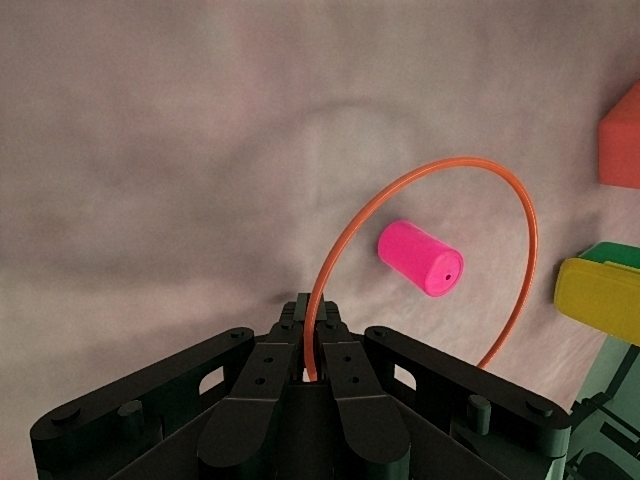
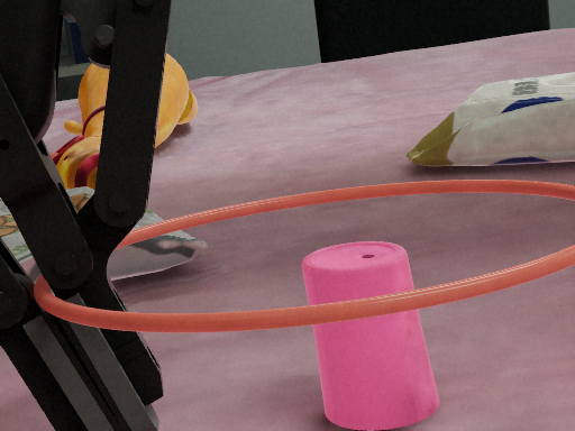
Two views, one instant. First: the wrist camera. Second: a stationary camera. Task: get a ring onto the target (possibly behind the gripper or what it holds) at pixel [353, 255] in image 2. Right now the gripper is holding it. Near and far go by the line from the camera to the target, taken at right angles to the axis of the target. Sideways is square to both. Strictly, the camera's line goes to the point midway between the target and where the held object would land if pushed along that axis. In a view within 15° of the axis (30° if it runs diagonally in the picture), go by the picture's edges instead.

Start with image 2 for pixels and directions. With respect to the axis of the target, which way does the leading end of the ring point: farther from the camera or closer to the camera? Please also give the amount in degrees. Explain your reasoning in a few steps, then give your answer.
If it were straight, the ring would be seen about 75° from end-on
It's seen about 78° from end-on
Its rear end leans 78 - 75 = 3° farther from the camera, so its leading end points closer to the camera
So: 3° closer

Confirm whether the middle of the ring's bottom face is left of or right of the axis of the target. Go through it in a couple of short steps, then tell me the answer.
Leading end at [327, 249], target at [353, 255]
Gap along the axis ≈ 6.1 mm
Pushed straight on, it lands at [330, 272]
Its miss has a component of 25.2 px left
Scale that way ≈ 3.91 px/mm
Offset = 25.2 / 3.91 = 6.4 mm
So: Left

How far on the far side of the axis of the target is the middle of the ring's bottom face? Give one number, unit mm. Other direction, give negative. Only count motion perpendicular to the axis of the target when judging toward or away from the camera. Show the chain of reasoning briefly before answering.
Image 2: leading end at [327, 249], target at [353, 255]
Image 1: leading end at [436, 304], target at [444, 274]
Let g be the gap along the axis, d the offset away from image 2's camera, and s the offset to the right in image 2
s ≈ -6.5 mm
In image 2 it looks 2.1 mm out along the axis: 0.96 g + 0.26 d = 2.1
In image 1 it looks 15.4 mm across the axis (down is positive): -0.94 d - 0.34 s = 15.4
Solving: g = 6.0 mm, d = -14.0 mm
So: -14.0

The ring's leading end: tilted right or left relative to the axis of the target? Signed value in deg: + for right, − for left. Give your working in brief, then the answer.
Leading end at [327, 249]
10 mm back along its center line: [322, 210]
If it were straight, that would be at [323, 211]
The difference has a component of 0.4 px left
At about 4.03 px/mm, that's 0.4 / 4.03 = 0.1 mm
Its rear end leans asin(0.1 / 10) = 1° that way, so its leading end points right
So: 1
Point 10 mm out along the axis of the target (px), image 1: [460, 284]
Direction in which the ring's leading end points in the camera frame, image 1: [-0.39, -0.29, 0.87]
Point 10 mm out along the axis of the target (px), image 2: [349, 218]
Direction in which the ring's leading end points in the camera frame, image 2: [0.13, 0.98, 0.17]
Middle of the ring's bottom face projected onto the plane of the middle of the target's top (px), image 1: [427, 298]

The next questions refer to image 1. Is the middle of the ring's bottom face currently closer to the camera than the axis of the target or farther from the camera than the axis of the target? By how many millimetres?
0.3 mm closer
